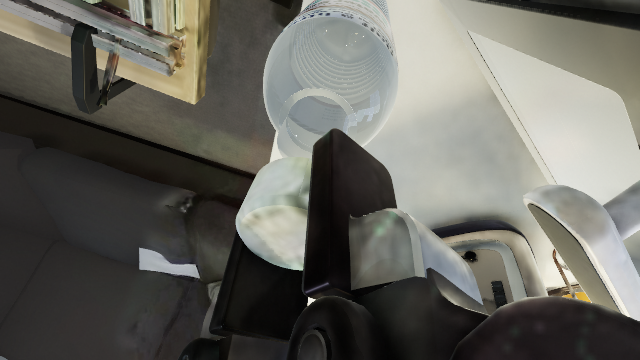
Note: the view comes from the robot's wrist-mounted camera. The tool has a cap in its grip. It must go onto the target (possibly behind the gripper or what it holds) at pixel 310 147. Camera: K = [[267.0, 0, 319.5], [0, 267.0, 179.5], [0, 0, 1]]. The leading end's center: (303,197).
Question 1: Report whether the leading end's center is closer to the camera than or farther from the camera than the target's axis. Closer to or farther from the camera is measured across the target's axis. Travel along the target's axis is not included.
closer

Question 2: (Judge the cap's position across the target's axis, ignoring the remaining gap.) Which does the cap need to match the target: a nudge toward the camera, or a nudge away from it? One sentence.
It needs a nudge away from the camera.

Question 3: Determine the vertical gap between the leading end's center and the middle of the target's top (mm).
26.0 mm

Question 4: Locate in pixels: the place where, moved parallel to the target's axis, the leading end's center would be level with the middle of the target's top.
(319,142)

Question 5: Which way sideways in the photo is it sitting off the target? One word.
right

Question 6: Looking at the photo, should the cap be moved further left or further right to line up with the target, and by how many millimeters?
Further left, 2.2 mm

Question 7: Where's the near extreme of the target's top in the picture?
(319,117)

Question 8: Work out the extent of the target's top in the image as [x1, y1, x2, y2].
[276, 115, 345, 173]

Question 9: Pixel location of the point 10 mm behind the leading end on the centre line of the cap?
(295,227)

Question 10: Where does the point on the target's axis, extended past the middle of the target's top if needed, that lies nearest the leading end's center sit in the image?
(293,202)
